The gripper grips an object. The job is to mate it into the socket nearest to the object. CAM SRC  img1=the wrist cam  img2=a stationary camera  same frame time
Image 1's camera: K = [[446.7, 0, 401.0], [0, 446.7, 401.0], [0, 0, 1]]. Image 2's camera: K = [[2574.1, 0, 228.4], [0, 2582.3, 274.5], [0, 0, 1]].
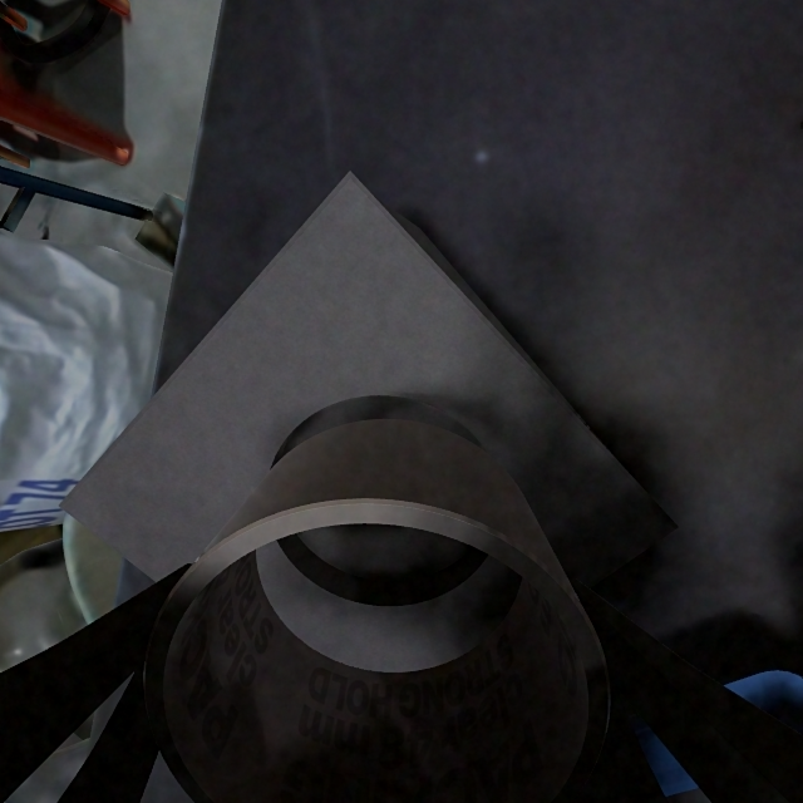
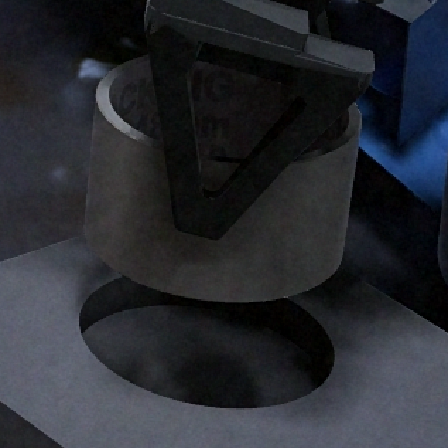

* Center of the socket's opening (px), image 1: (382, 509)
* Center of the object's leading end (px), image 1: (389, 560)
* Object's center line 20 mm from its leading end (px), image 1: (384, 609)
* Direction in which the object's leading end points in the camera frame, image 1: [0.03, -0.23, 0.97]
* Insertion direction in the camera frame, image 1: [0.05, -0.29, 0.96]
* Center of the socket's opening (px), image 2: (207, 336)
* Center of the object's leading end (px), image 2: (213, 238)
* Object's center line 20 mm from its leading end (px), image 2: (220, 183)
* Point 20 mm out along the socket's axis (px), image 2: (217, 284)
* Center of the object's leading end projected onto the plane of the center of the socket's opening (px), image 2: (197, 327)
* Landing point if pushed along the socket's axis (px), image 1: (396, 500)

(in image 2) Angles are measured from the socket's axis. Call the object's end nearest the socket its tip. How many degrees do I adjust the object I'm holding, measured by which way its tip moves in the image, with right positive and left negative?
-3°

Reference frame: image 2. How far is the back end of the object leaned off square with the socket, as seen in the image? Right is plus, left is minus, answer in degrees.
-3°

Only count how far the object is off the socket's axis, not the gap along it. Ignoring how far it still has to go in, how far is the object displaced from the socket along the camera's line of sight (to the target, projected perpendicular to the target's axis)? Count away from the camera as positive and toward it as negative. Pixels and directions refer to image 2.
+4.5 mm

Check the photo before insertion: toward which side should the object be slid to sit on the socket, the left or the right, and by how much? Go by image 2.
The right, 3.9 mm

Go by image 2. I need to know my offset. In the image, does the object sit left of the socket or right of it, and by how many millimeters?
Left of it, 3.9 mm

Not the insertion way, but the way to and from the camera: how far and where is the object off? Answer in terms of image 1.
4.1 mm too close to the camera
